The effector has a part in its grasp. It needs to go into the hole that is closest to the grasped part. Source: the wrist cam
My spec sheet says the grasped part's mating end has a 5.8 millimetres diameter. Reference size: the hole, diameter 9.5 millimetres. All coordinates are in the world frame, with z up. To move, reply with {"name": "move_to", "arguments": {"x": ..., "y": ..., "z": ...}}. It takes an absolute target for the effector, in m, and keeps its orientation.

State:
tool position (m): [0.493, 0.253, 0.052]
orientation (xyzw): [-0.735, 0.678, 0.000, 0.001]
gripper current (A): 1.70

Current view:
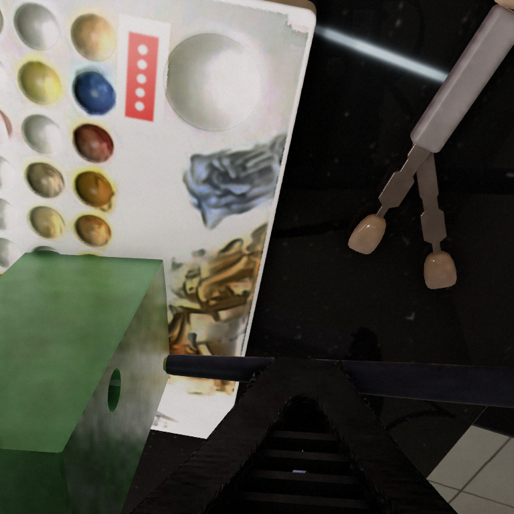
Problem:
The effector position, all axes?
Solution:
[0.493, 0.253, 0.052]
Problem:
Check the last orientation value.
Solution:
[-0.735, 0.678, 0.000, 0.001]
